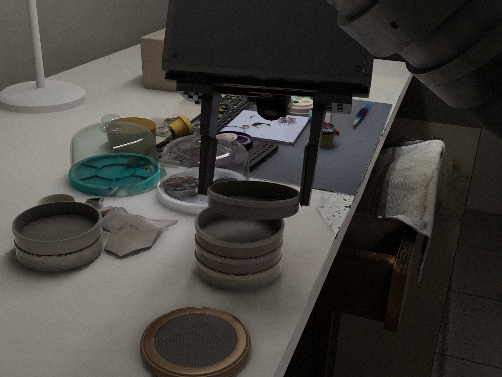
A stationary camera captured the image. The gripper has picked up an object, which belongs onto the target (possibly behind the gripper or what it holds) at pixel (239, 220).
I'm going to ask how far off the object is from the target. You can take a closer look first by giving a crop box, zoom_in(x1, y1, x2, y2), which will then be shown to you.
zoom_in(110, 90, 320, 300)
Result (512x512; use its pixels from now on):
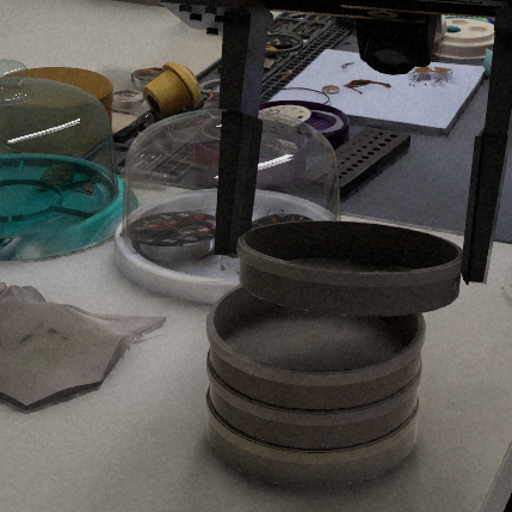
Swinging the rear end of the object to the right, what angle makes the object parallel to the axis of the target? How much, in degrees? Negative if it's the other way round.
-1.7
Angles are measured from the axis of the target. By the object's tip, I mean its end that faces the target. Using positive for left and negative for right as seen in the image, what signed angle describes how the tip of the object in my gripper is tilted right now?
1.7°
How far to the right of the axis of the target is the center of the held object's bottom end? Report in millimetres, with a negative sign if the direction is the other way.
10
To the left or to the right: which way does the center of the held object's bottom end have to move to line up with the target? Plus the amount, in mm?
10 mm left
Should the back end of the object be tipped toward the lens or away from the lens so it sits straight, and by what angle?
Toward the lens, 12.3°
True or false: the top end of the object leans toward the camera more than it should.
False
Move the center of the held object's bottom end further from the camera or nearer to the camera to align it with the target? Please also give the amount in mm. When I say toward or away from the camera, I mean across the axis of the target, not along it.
10 mm further
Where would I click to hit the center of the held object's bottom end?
(349, 286)
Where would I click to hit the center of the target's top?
(316, 318)
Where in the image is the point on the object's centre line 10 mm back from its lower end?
(351, 254)
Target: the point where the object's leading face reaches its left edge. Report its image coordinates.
(238, 279)
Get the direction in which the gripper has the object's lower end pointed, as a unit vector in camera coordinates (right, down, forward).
[-0.06, 0.97, 0.22]
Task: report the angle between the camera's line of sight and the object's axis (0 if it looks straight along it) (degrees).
75.6
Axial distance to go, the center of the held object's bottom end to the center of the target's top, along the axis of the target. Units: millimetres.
17 mm
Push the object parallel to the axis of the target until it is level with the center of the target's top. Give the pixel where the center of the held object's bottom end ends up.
(347, 334)
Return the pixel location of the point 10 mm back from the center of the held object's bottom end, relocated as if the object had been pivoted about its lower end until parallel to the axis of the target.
(350, 256)
